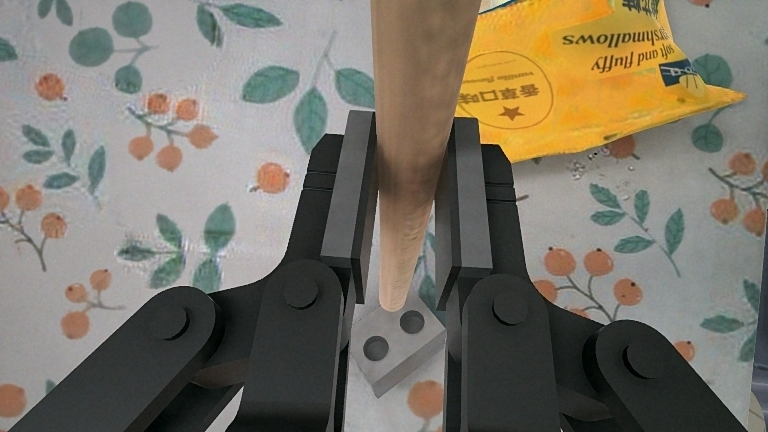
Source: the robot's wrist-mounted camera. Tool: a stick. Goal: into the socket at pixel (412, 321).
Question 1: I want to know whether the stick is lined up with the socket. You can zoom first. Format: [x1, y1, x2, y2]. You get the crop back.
[340, 230, 460, 350]
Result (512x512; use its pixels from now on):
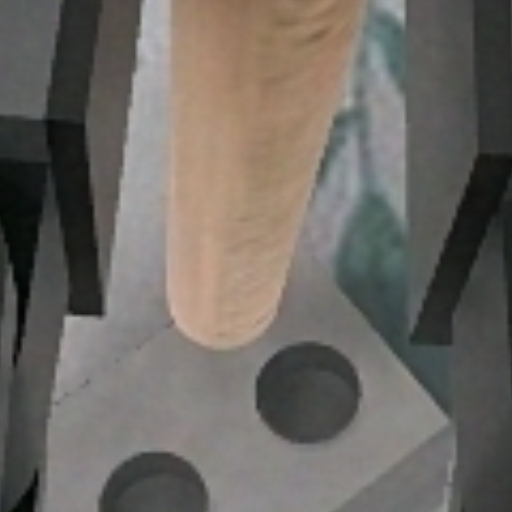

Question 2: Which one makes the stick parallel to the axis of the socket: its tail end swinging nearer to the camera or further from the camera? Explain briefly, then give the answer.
If it were straight, the stick would be seen about 25° from end-on
It's seen about 12° from end-on
Its tail end leans 25 - 12 = 13° nearer to the camera, so its leading end points further from the camera
=> Further

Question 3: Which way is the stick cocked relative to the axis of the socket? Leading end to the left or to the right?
Left

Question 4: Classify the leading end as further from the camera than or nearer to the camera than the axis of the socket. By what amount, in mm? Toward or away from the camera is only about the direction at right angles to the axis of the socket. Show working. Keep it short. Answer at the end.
Leading end at (223, 293), socket at (307, 392)
Gap along the axis ≈ 31.6 mm
Pushed straight in, it lands at (239, 385)
Its miss has a component of 15.3 px further from the camera
Scale that way ≈ 6.51 px/mm
Offset = 15.3 / 6.51 = 2.4 mm
=> Further, 2.4 mm

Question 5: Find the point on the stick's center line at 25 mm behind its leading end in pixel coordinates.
(228, 248)

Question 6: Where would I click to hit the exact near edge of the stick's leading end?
(229, 350)

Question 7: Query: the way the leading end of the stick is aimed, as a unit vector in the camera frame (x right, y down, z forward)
[0.00, 0.41, 0.91]

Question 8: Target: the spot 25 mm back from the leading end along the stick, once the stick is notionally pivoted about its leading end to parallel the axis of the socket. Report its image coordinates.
(207, 204)

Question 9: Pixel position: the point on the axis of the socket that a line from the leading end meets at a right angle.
(299, 300)
